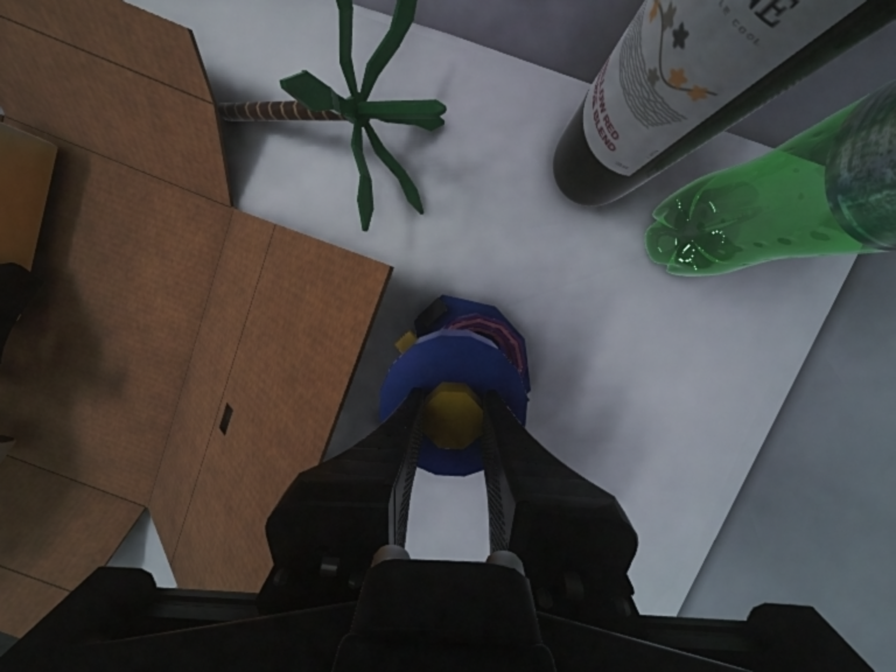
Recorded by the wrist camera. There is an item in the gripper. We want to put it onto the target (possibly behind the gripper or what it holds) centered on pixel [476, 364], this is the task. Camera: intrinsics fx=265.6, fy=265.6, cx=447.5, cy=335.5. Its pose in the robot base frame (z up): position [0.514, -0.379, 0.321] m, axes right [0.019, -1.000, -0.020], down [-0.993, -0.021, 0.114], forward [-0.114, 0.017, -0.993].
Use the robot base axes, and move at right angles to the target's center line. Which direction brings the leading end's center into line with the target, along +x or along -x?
+x

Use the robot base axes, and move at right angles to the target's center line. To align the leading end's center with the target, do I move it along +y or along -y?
-y

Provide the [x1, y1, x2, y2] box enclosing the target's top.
[427, 314, 526, 411]

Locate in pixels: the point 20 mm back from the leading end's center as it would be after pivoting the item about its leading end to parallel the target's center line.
[453, 402]

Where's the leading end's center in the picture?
[453, 390]

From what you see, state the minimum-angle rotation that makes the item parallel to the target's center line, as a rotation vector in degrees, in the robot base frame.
[0, 1, 0]

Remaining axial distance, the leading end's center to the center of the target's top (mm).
Unclear when looking along the axis: about 8 to 25 mm. A side view would help.

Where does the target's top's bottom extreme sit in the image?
[475, 412]

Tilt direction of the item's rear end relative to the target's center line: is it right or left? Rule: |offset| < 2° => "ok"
ok

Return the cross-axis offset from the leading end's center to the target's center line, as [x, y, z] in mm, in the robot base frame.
[11.9, -14.3, 0.0]

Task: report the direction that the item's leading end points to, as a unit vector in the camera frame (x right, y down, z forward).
[0.03, -0.14, 0.99]

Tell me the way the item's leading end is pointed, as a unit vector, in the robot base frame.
[0.02, -0.01, -1.00]

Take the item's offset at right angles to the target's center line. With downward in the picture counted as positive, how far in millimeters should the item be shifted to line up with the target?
-11.6 mm

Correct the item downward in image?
No

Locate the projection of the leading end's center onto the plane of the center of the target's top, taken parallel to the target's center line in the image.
[453, 382]
